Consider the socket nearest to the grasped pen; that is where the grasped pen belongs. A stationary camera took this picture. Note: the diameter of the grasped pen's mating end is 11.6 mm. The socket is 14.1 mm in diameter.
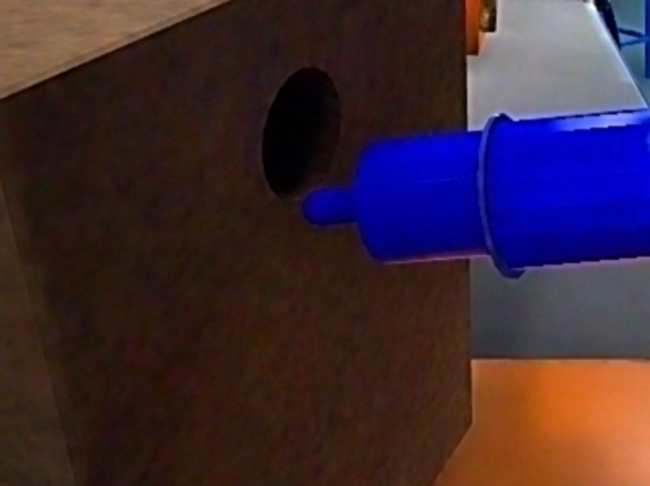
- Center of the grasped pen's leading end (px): (304, 209)
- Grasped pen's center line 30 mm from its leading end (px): (607, 181)
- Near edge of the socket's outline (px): (264, 124)
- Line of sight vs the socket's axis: 58.8°
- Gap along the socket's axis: 4.8 mm
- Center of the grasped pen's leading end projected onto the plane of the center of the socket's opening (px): (261, 200)
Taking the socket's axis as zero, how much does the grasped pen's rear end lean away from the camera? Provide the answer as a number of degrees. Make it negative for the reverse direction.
1.2
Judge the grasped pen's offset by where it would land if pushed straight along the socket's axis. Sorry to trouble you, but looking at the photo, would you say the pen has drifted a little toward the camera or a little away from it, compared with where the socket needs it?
toward
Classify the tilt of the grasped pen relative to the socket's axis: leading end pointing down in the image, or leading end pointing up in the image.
Down
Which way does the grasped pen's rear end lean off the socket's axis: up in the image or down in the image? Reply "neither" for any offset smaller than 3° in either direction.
Up
